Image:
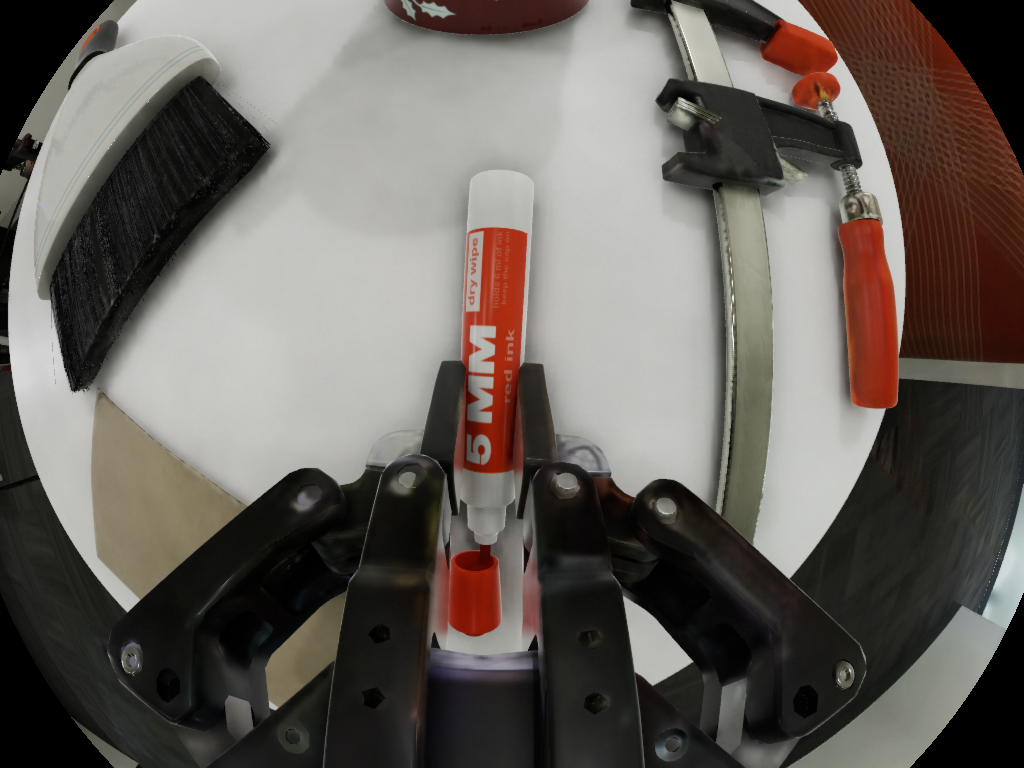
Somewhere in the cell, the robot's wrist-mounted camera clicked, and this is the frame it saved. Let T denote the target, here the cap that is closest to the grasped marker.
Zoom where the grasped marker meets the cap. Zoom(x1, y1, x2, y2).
zoom(410, 460, 560, 610)
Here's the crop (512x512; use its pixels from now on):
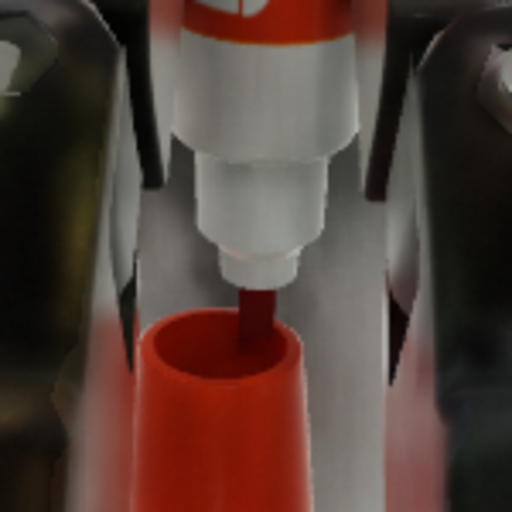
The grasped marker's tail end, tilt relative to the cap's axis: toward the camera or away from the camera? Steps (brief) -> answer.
Leading end at (256, 328)
20 mm back along its center line: (262, 133)
If it were straight, that would be at (262, 130)
The difference has a component of 3.0 px toward the camera
At about 4.26 px/mm, that's 3.0 / 4.26 = 0.7 mm
Its tail end leans asin(0.7 / 20) = 2° that way, so its leading end points away from the camera
Final answer: toward
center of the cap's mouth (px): (220, 344)
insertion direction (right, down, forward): [-0.04, 1.00, 0.08]
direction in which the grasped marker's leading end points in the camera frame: [-0.05, 0.99, 0.11]
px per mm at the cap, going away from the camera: 5.6
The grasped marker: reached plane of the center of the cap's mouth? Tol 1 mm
yes
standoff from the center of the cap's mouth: 0.6 mm
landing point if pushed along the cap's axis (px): (256, 334)
